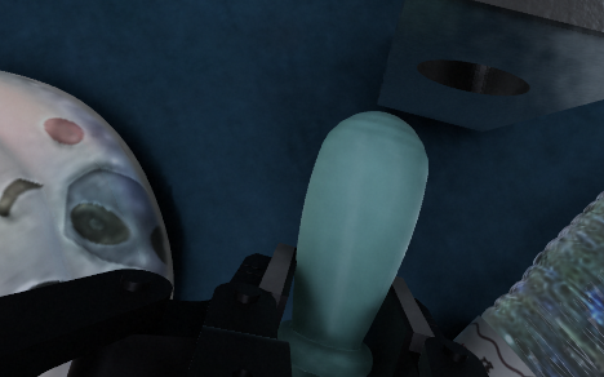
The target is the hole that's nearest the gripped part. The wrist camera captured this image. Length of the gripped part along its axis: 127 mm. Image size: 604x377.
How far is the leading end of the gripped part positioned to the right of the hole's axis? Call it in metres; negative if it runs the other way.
-0.0220
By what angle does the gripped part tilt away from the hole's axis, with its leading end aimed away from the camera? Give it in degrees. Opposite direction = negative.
9
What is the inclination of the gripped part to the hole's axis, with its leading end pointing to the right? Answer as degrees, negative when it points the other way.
0
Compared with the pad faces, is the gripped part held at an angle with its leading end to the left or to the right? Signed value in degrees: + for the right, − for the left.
-1
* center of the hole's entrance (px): (471, 79)
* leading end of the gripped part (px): (386, 114)
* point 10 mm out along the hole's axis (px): (463, 110)
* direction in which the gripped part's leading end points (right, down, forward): [0.26, -0.93, 0.24]
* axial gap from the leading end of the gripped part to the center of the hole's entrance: 0.0169 m
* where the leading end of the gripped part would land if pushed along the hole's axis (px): (400, 61)
